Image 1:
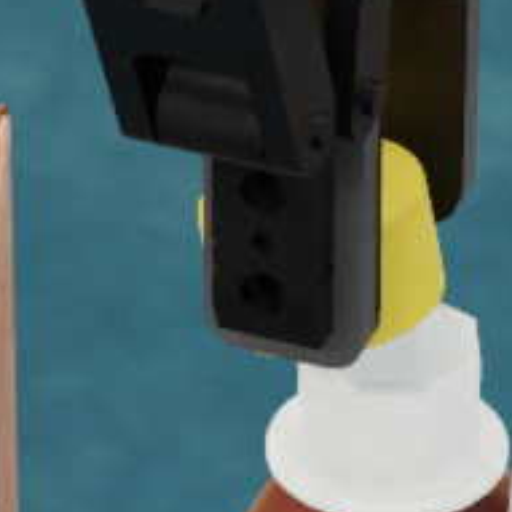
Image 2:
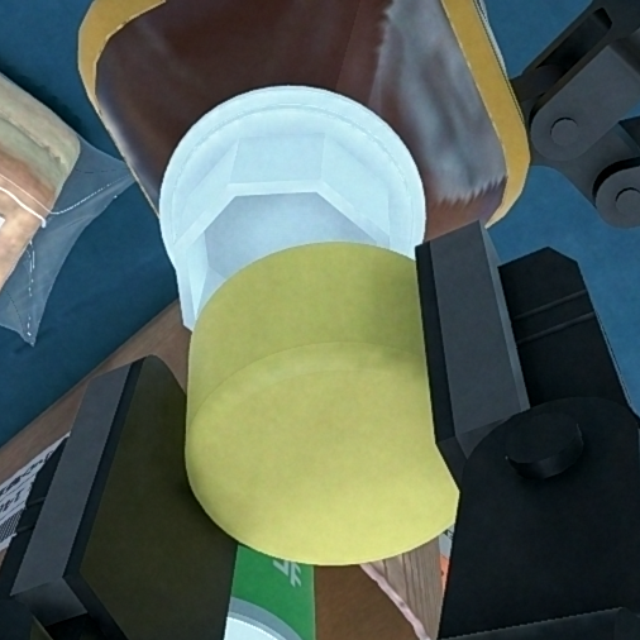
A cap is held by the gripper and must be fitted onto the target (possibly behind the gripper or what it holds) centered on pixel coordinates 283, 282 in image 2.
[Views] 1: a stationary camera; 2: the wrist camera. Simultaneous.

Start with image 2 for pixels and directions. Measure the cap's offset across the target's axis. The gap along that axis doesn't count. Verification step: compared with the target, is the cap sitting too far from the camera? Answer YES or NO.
YES
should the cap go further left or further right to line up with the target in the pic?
further left
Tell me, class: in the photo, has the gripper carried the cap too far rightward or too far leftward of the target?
It has carried it too far rightward.
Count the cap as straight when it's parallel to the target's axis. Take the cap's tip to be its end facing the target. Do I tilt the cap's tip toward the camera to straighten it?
No.
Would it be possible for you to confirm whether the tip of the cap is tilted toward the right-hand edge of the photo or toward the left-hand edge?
It is tilted toward the left-hand edge.
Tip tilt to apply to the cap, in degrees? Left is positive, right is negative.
-4.4°
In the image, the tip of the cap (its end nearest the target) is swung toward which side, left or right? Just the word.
left
